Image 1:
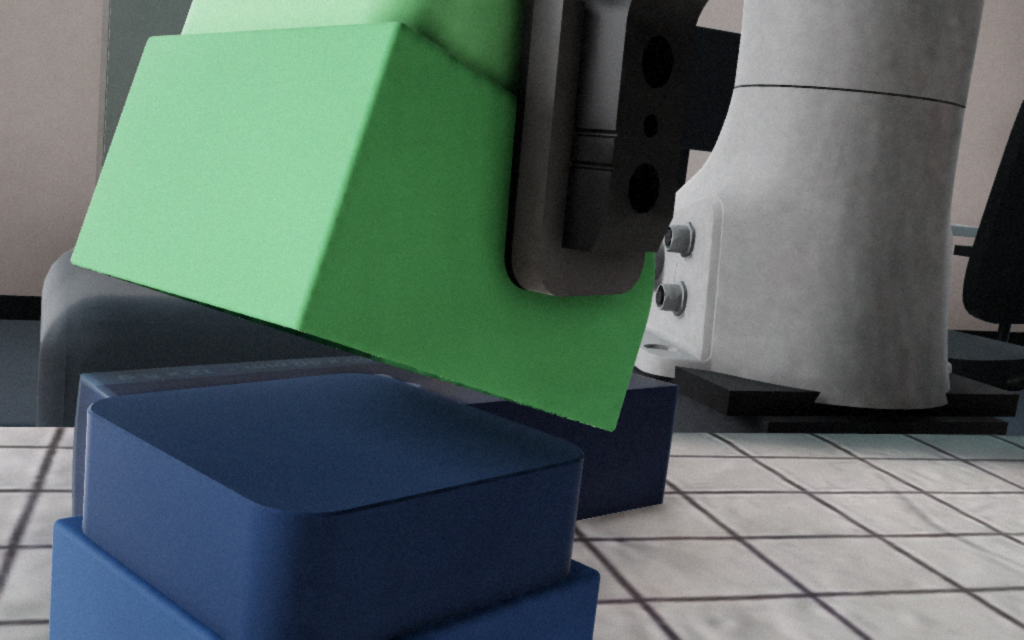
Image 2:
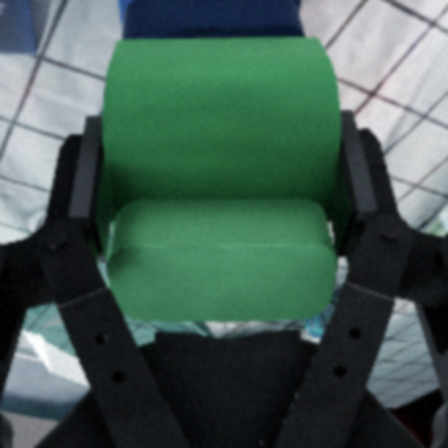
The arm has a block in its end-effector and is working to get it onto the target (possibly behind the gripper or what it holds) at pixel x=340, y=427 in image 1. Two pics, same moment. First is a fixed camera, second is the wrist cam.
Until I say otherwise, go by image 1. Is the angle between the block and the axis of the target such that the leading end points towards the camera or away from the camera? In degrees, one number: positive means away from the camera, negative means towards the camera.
-12

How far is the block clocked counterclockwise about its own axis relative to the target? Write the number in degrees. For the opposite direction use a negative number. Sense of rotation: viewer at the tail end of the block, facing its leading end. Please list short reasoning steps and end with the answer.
Across its leading end, its midline runs from x=164, y=291 to x=478, y=391
Matched to the target, that would run from x=166, y=291 to x=476, y=391
So it's rolled about 1° clockwise
=> -1

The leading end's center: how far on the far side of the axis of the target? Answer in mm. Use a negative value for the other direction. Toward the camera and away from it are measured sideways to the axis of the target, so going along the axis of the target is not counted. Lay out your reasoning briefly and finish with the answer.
Image 1: leading end at x=343, y=348, target at x=340, y=427
Image 2: leading end at x=218, y=127, target at x=215, y=98
Let g be the gap along the axis, d the offset away from image 1's camera, and s the offset to the right in image 1
s ≈ -0.5 mm
In image 1 it looks 12.0 mm out along the axis: 0.96 g + 0.28 d = 12.0
In image 2 it looks 0.4 mm across the axis (right is positive): -0.76 d + 0.65 s = 0.4
Solving: g = 12.8 mm, d = -1.0 mm
=> -1.0
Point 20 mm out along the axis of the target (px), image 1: x=350, y=301
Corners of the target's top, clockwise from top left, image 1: x=65, y=399, x=371, y=369, x=609, y=454, x=286, y=524
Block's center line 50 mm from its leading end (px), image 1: x=441, y=45
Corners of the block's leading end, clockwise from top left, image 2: x=116, y=39, x=319, y=36, x=305, y=203, x=129, y=205
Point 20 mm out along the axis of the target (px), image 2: x=218, y=142
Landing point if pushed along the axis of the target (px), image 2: x=216, y=100
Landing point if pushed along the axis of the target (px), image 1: x=336, y=428

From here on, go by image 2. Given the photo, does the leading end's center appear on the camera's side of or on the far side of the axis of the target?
Far side

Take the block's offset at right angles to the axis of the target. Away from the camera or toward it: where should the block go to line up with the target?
Toward it
